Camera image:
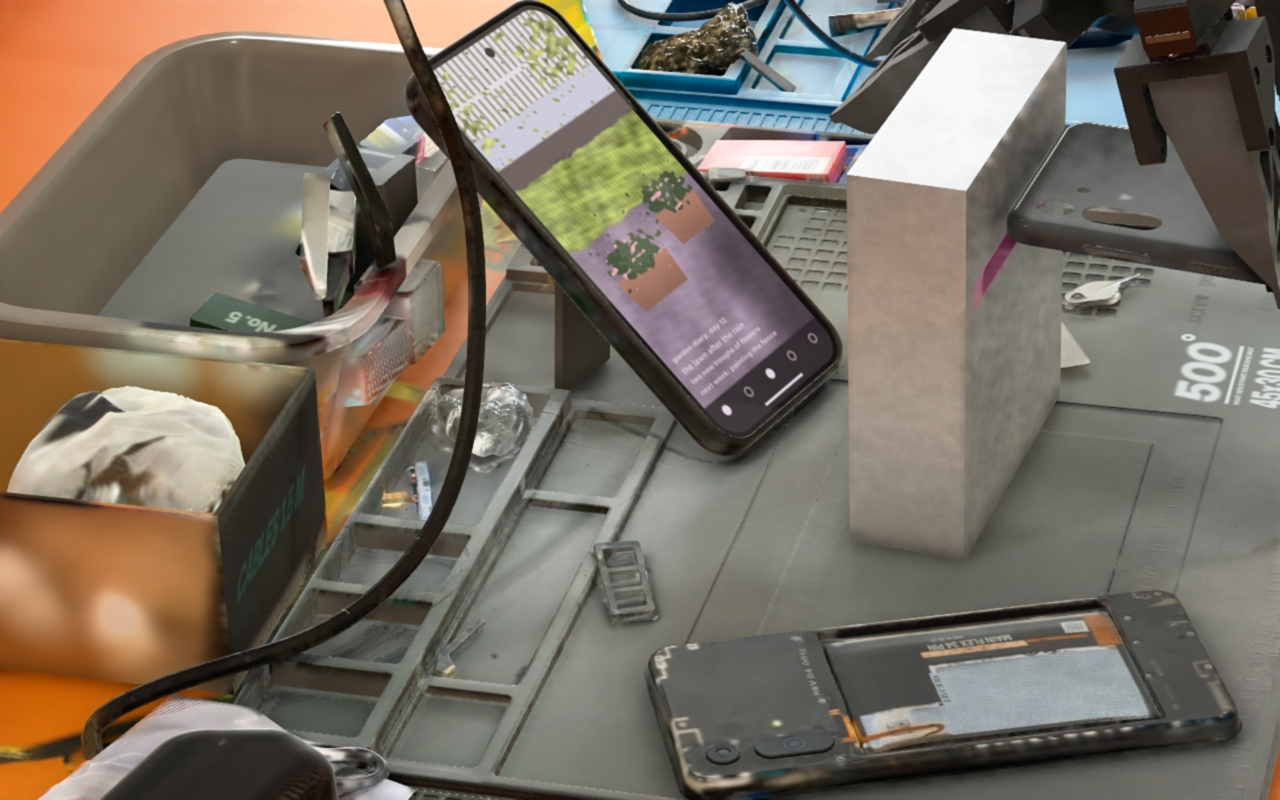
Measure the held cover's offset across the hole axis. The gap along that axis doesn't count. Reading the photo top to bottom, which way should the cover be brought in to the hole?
Toward the bottom
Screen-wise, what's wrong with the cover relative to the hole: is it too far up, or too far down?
It's too far up on the screen.
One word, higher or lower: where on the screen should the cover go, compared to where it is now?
lower
